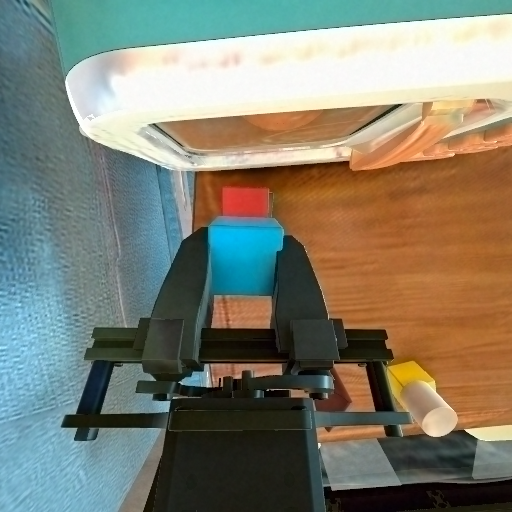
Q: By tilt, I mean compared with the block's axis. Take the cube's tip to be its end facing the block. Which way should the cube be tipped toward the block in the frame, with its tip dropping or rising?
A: dropping

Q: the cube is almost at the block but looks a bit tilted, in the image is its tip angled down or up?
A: its tip is angled up.

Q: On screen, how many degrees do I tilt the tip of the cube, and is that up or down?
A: 3.2°, down
